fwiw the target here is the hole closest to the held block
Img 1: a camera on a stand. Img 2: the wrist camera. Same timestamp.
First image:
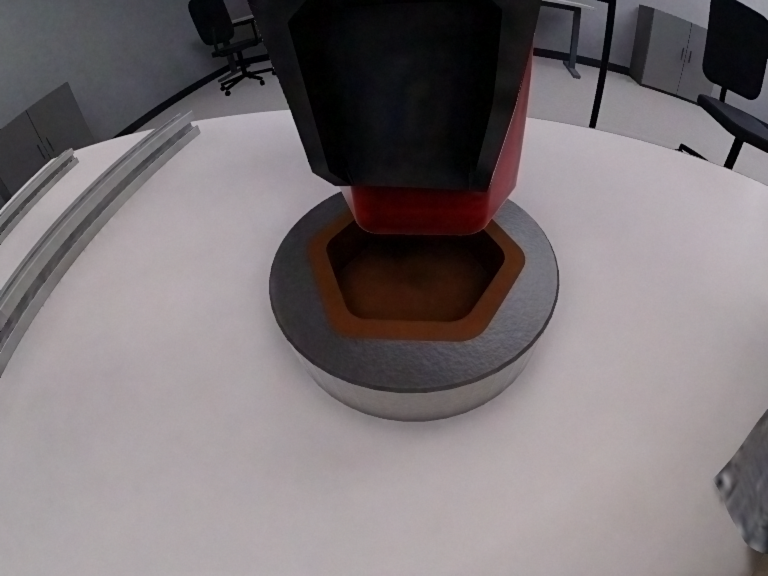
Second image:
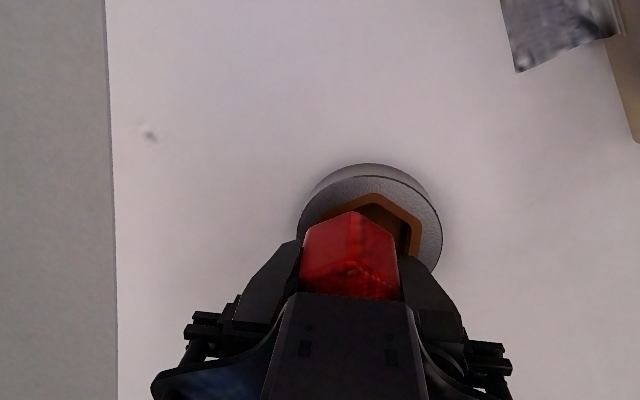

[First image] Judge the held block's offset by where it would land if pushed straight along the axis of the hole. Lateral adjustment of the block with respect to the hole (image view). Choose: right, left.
Left
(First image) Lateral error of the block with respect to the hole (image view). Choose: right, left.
Right
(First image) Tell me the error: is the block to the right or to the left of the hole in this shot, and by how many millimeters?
To the right, 3 millimeters
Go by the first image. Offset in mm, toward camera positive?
-9 mm
